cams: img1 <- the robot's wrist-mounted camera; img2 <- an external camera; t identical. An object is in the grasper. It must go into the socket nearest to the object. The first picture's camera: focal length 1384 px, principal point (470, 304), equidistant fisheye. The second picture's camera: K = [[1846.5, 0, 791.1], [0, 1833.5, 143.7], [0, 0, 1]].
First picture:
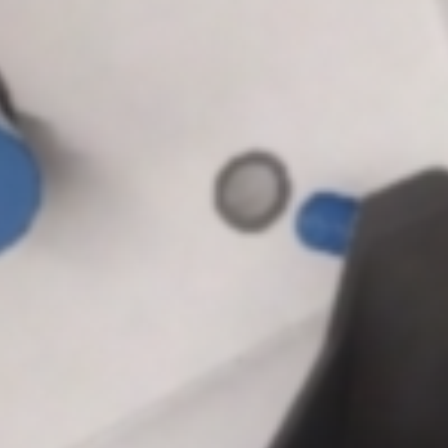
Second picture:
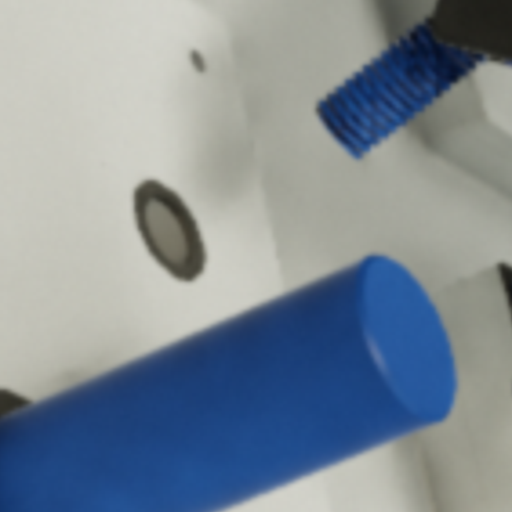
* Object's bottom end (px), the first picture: (318, 220)
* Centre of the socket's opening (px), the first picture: (252, 191)
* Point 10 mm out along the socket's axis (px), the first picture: (273, 208)
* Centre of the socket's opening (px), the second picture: (170, 230)
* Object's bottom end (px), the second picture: (337, 131)
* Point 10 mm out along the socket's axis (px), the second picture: (243, 197)
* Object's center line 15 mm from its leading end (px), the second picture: (441, 50)
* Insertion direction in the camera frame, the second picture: [-0.90, 0.39, 0.18]
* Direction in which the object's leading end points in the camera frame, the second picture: [-0.79, 0.62, 0.01]
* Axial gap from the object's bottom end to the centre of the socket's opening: 23.7 mm
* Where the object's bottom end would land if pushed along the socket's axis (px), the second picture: (162, 210)
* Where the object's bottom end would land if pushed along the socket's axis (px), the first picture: (264, 180)
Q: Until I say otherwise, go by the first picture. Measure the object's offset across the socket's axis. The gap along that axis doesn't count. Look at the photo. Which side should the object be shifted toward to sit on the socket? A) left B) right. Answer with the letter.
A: A
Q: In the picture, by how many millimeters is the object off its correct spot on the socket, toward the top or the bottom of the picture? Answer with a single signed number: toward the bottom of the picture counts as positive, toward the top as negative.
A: -1.6 mm
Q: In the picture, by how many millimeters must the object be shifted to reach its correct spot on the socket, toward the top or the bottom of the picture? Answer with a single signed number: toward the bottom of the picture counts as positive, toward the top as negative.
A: +1.6 mm
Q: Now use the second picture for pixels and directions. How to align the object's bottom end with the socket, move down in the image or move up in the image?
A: Down
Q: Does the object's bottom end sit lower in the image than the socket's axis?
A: No
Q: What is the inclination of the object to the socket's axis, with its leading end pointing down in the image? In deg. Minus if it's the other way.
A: 13
